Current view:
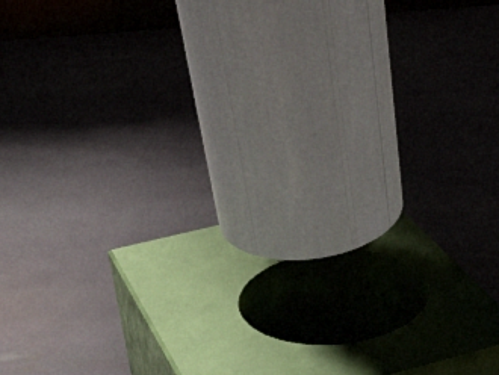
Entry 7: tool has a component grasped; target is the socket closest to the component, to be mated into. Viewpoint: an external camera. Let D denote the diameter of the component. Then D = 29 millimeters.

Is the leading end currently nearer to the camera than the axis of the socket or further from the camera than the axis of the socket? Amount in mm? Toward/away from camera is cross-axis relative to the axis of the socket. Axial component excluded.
further, 9 mm

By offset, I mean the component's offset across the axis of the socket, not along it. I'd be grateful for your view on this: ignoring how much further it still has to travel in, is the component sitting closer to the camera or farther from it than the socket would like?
farther

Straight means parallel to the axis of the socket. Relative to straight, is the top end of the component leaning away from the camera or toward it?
It leans 4 degrees toward the camera.

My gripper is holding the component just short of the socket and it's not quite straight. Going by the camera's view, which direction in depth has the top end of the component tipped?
Toward the camera

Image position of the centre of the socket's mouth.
(333,294)

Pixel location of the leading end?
(310,210)

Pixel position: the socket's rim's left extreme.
(237,303)

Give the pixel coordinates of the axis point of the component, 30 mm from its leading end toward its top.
(284,26)

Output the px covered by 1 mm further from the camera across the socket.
3.1

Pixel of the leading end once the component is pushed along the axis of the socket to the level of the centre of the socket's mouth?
(316,270)

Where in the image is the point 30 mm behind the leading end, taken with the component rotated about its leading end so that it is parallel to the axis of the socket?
(293,20)
